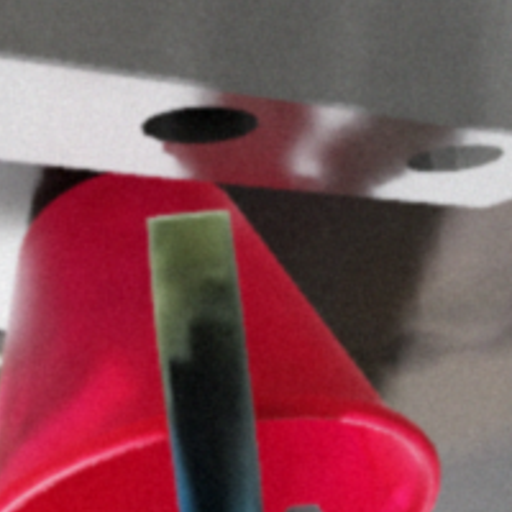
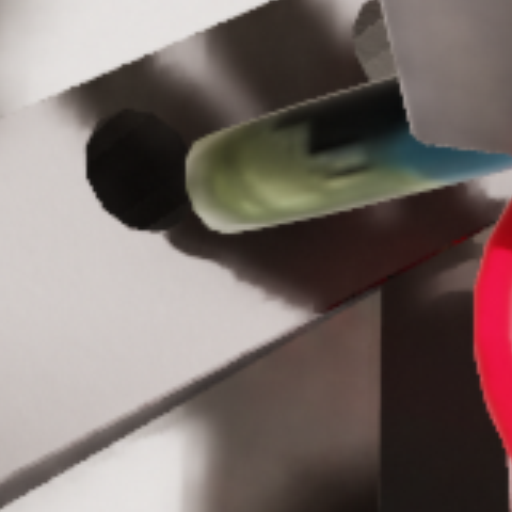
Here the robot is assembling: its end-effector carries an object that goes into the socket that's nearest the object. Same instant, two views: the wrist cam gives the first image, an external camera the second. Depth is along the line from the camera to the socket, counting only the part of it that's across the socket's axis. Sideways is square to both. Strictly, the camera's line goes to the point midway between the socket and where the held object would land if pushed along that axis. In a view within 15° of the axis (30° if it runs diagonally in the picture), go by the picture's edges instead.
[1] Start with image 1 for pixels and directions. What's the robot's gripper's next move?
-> Swing the object's back end 5° left and 17° toward the camera, pivoting on its leading end. Move the object 1.5 mm right and 5.2 mm toward the camera. Then push it straight in.
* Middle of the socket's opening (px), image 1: (199, 126)
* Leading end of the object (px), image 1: (188, 214)
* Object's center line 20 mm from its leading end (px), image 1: (207, 388)
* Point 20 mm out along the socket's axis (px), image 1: (205, 310)
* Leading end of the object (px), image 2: (218, 184)
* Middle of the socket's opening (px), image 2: (141, 170)
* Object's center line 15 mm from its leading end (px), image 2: (341, 151)
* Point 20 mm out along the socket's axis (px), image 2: (244, 94)
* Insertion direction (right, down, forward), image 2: [-0.32, 0.27, 0.91]
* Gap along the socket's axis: 8.6 mm
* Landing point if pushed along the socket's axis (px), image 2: (174, 213)
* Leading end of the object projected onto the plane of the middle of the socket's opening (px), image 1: (186, 141)
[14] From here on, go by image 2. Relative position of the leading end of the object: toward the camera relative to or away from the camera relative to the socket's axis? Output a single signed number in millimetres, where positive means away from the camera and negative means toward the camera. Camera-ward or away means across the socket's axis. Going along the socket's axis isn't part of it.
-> 0.2
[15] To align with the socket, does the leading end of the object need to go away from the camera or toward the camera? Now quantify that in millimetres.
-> 0.2 mm toward
